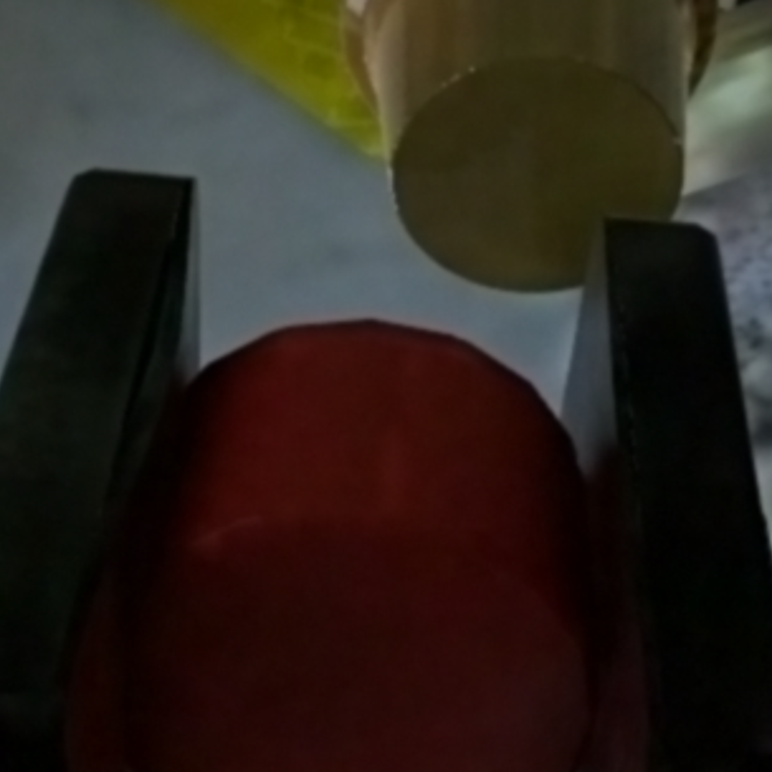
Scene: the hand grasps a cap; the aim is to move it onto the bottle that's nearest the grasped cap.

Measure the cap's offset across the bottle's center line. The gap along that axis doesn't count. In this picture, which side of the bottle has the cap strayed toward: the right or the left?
It has strayed toward the left.

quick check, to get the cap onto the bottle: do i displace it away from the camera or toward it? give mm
toward the camera, 4.9 mm

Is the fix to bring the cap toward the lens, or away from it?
Toward the lens, 4.9 mm.

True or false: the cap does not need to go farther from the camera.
True

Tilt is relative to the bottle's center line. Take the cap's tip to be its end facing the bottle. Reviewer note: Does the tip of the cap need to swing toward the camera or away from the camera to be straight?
The tip needs to swing 5° toward the camera.

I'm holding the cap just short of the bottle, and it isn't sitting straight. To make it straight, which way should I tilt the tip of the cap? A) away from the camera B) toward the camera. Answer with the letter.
B

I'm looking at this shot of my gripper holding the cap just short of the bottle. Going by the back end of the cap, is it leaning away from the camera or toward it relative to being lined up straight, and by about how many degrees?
Toward the camera, 5°
